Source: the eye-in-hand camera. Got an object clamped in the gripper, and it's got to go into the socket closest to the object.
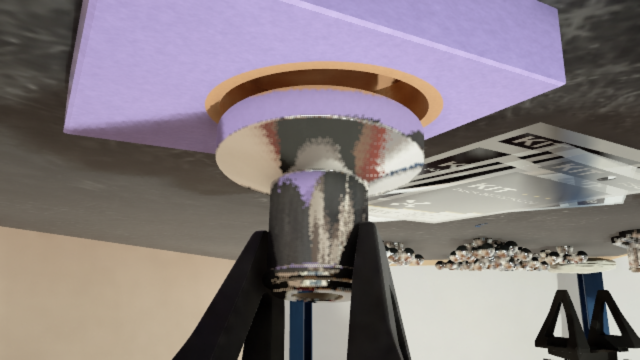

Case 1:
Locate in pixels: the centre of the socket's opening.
(323, 113)
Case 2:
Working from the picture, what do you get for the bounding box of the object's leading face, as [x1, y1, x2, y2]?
[217, 84, 423, 178]
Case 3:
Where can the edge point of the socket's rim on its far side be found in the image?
(323, 143)
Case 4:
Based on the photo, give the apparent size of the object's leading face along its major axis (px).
207 px
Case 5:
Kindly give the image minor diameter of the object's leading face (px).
94 px
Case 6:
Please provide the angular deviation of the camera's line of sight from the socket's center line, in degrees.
70°
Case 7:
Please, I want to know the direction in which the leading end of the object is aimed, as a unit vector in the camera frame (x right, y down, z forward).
[0.02, -0.93, 0.38]
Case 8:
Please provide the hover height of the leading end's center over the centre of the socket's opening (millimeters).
7.4 mm
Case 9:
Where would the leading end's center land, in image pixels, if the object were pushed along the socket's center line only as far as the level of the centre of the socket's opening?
(320, 115)
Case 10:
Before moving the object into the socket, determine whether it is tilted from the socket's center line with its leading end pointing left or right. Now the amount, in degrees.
Right, 1°
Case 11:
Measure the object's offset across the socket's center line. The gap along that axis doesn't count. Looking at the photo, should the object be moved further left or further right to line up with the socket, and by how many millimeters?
Further right, 1.0 mm
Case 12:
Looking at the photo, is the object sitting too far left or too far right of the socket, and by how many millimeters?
Too far left, 1.0 mm
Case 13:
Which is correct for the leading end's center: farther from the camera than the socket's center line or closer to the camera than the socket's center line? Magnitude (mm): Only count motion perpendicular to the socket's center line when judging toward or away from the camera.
Farther, 1.2 mm
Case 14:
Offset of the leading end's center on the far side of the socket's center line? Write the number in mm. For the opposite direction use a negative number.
1.2
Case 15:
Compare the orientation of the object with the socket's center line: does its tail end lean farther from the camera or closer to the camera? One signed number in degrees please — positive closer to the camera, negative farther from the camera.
9
